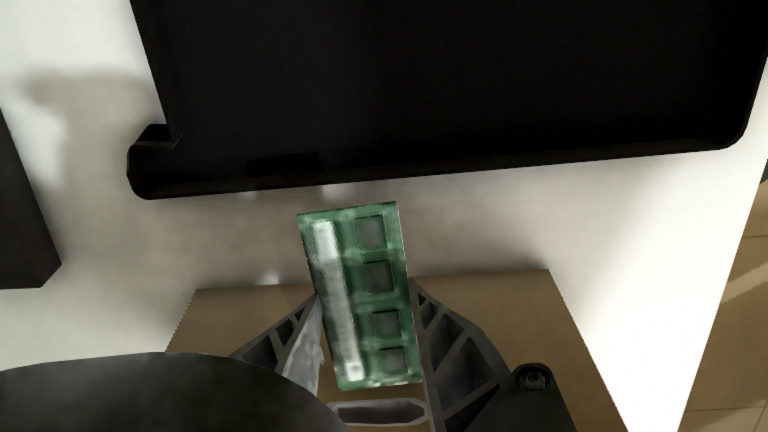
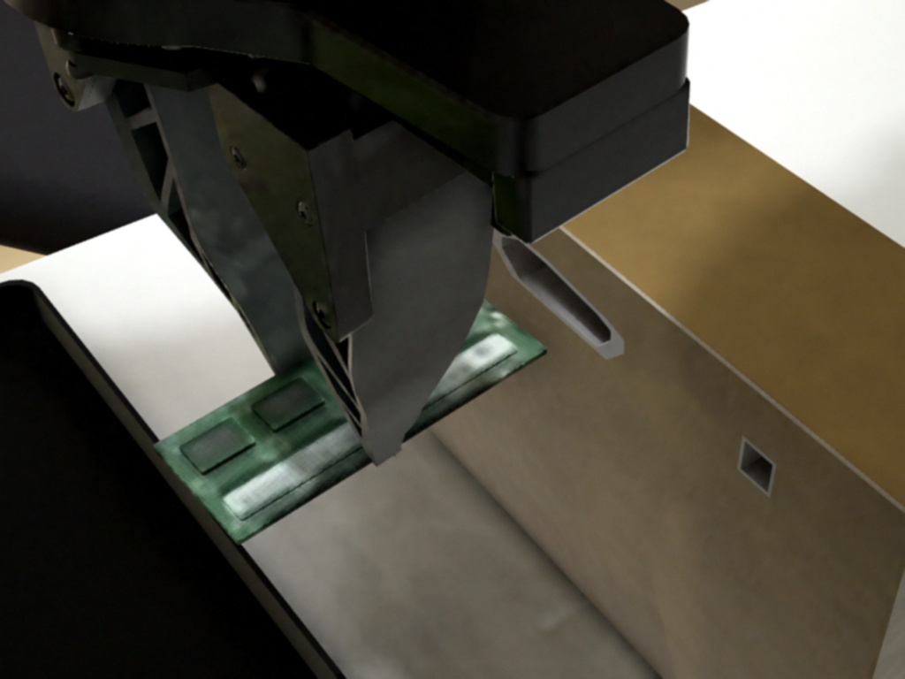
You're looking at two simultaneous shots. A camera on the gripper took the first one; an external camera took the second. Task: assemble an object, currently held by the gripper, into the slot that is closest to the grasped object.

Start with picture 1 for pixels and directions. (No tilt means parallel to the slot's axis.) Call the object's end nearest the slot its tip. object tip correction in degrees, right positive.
-4
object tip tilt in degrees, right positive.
4
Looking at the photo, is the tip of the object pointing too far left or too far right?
It's pointing too far right.
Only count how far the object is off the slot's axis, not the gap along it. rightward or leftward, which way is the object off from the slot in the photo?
rightward
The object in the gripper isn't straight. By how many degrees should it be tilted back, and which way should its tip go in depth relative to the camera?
4°, tip away from the camera
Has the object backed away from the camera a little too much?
Yes
